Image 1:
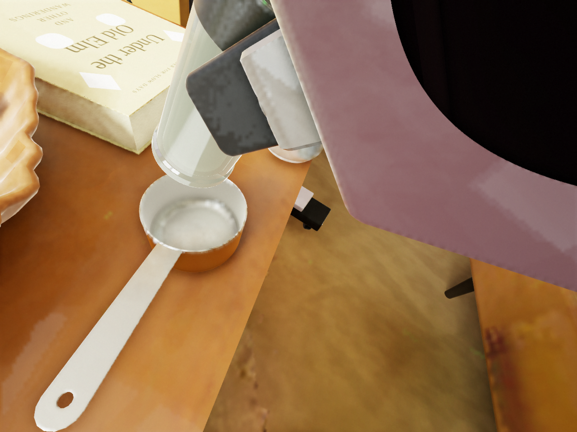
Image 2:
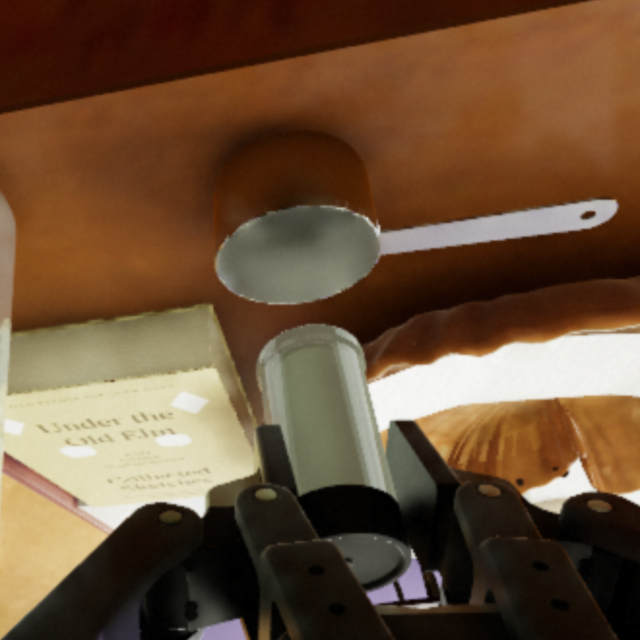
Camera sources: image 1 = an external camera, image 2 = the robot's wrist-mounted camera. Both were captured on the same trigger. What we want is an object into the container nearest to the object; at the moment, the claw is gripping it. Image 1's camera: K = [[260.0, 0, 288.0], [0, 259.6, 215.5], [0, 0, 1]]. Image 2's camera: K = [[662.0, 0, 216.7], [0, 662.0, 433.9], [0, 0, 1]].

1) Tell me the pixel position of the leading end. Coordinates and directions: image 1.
[195, 153]
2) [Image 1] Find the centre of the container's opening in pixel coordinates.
[196, 206]
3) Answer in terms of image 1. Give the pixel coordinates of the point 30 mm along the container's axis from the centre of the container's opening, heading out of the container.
[195, 166]
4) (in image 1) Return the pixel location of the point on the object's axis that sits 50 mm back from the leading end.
[245, 55]
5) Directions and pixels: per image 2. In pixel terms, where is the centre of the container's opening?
[297, 260]
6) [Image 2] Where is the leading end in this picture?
[309, 364]
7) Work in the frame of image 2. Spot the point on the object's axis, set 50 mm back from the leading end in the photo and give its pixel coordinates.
[333, 498]
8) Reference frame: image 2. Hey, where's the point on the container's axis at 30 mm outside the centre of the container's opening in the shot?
[307, 341]
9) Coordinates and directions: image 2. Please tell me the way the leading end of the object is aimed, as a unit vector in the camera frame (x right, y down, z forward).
[-0.03, -0.76, 0.65]
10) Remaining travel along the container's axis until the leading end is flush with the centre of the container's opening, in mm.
38 mm
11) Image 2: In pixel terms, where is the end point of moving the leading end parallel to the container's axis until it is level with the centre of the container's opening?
[297, 260]
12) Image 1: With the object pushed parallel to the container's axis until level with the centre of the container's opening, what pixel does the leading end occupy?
[196, 206]
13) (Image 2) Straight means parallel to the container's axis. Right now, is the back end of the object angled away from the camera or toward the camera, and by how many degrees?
Toward the camera, 20 degrees
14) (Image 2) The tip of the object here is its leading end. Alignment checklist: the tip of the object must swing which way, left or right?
right
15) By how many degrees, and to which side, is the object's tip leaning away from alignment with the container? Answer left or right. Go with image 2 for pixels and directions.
2 degrees, left
